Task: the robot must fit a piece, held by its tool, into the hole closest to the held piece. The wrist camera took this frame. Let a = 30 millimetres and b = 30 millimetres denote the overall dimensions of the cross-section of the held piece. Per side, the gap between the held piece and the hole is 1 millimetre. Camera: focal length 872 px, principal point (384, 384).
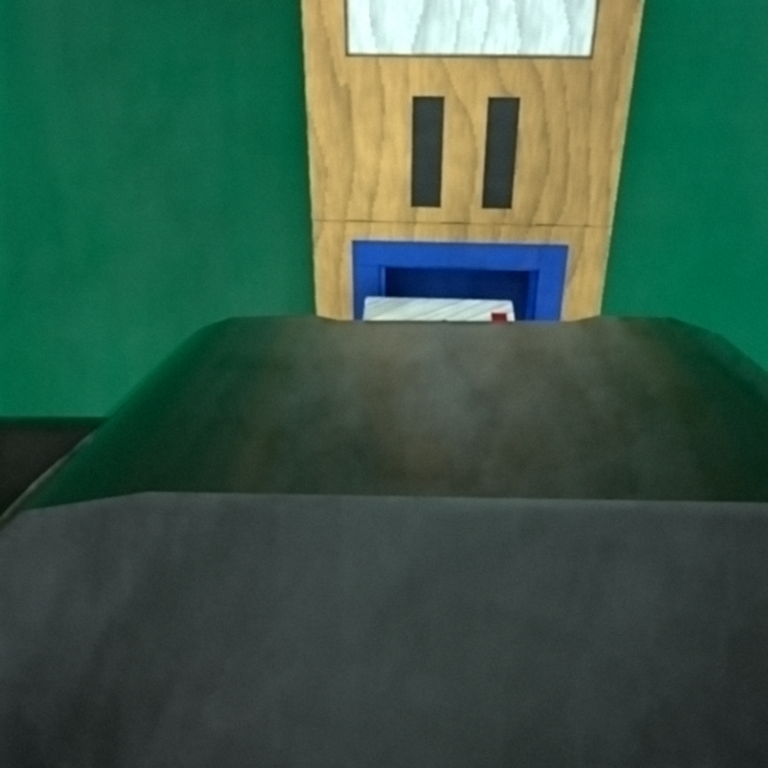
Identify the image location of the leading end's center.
(435, 357)
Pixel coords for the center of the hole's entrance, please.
(455, 337)
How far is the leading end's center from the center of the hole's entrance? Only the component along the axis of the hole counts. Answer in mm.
2.6 mm
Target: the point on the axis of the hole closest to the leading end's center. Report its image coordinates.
(455, 343)
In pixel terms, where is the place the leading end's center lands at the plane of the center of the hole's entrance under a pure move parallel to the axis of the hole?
(435, 351)
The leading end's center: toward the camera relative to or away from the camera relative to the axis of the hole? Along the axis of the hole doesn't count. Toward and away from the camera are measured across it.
away
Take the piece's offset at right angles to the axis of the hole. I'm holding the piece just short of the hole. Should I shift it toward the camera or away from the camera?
I should shift it toward the camera.
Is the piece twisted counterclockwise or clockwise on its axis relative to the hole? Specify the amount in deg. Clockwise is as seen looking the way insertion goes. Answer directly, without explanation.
clockwise, 1°
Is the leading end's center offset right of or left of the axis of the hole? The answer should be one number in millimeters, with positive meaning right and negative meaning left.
-4.2
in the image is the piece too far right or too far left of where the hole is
too far left
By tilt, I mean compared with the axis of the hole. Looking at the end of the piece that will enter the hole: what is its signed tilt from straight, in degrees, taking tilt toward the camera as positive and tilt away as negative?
5°
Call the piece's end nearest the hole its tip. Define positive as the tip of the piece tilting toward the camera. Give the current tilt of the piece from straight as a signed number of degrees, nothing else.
5
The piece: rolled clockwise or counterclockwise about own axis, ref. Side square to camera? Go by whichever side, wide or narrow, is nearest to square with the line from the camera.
clockwise
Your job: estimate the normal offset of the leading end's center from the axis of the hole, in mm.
5.5 mm
